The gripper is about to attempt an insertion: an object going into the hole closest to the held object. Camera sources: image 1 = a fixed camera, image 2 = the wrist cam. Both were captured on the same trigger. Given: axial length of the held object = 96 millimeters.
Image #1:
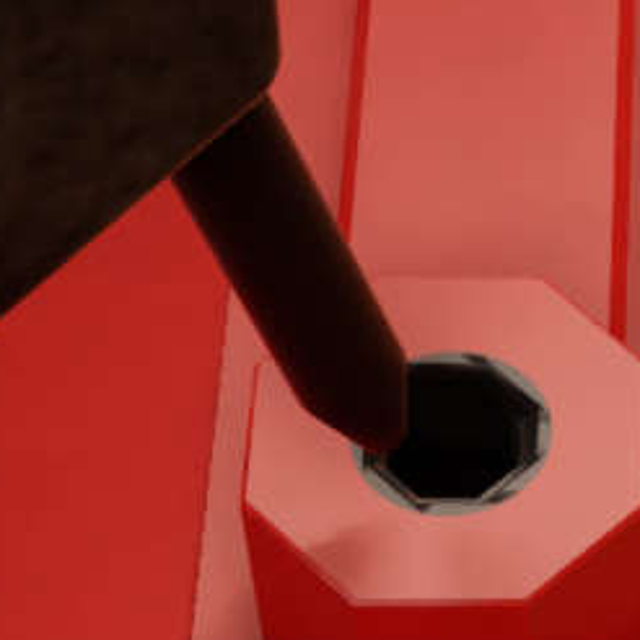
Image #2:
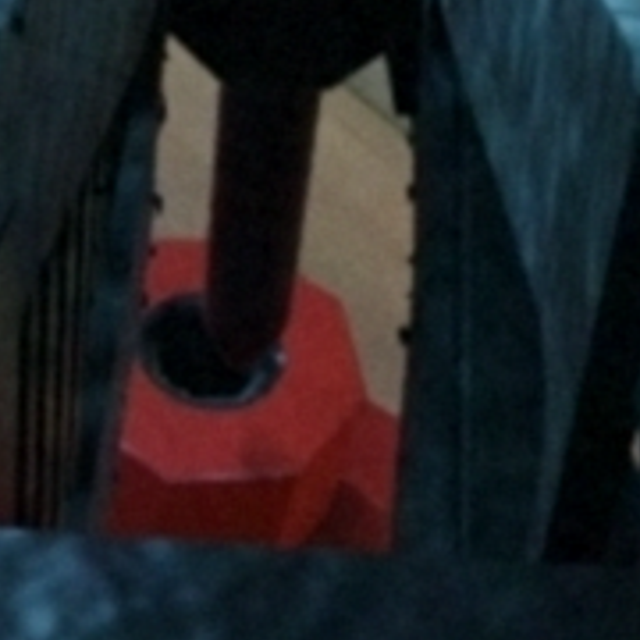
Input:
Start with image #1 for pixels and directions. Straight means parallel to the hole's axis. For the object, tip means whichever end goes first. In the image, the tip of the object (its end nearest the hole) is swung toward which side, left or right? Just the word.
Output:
right
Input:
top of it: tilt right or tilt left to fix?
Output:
right
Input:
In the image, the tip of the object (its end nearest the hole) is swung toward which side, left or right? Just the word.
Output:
right
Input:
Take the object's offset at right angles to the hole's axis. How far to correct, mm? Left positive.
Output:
-3.5 mm
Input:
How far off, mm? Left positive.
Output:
3.5 mm
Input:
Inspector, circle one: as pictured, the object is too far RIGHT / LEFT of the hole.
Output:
Left
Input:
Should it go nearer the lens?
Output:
No
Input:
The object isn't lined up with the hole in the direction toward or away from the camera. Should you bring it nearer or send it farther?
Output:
Farther
